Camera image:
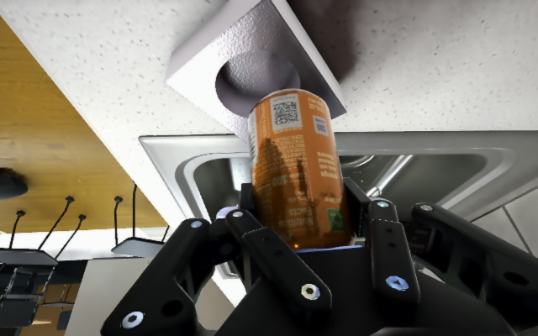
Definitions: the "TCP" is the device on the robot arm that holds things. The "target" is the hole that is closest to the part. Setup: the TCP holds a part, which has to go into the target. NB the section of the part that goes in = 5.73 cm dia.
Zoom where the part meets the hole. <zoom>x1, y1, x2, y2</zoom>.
<zoom>130, 0, 460, 330</zoom>
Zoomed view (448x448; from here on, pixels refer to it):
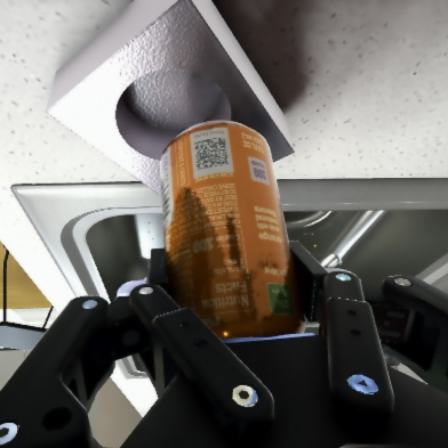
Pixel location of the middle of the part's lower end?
[213, 148]
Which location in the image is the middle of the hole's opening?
[173, 121]
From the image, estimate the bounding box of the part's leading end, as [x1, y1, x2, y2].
[169, 118, 257, 173]
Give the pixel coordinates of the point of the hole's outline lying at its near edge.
[166, 68]
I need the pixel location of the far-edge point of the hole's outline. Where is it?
[179, 161]
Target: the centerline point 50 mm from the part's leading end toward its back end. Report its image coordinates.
[224, 235]
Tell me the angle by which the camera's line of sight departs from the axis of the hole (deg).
40 deg
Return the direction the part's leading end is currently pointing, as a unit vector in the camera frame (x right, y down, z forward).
[-0.07, -0.91, 0.40]
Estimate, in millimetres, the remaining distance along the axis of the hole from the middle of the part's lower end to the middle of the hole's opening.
13 mm
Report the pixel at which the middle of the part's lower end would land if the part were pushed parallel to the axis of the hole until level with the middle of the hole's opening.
[211, 131]
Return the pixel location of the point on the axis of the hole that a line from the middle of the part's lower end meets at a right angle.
[174, 139]
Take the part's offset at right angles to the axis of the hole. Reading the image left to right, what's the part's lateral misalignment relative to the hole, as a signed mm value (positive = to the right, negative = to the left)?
+20 mm
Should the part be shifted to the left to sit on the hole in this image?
Yes
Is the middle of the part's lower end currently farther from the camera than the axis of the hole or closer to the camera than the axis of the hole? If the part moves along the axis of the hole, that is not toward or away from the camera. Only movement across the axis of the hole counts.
farther
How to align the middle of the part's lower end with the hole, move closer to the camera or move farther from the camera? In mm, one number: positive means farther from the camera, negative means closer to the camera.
-9
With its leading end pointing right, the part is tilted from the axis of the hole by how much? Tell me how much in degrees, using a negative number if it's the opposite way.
-1
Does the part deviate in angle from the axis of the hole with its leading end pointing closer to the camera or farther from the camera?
closer
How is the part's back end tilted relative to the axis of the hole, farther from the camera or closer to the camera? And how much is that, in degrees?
farther, 9 deg
